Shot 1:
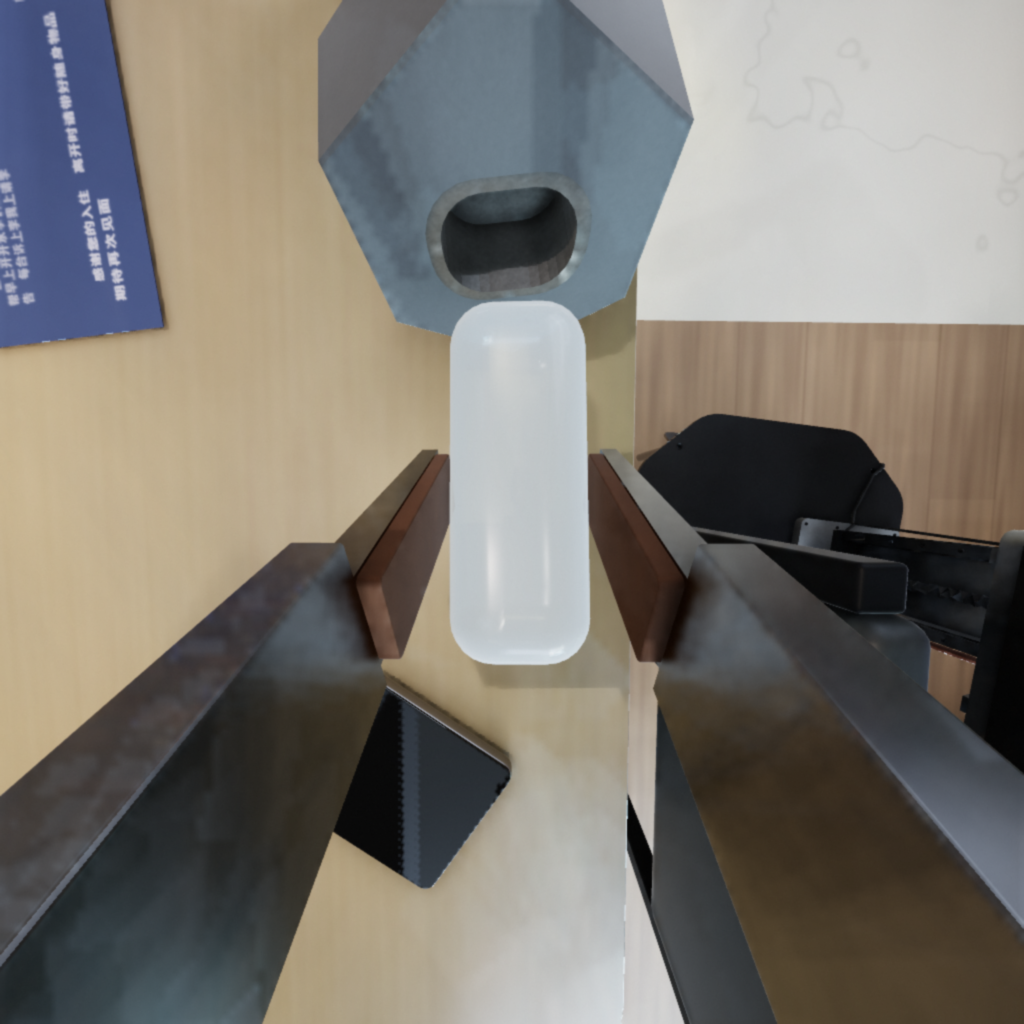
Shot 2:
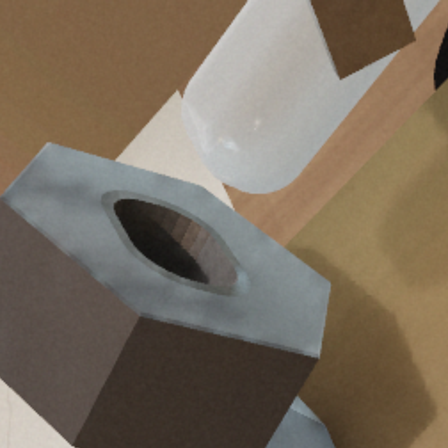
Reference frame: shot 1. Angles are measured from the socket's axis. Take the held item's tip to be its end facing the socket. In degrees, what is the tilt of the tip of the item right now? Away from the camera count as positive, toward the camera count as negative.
-7°
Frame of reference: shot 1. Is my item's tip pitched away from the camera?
No.
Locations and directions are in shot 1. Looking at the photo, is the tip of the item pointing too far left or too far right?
It's pointing too far right.
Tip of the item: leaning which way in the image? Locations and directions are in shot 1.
Right
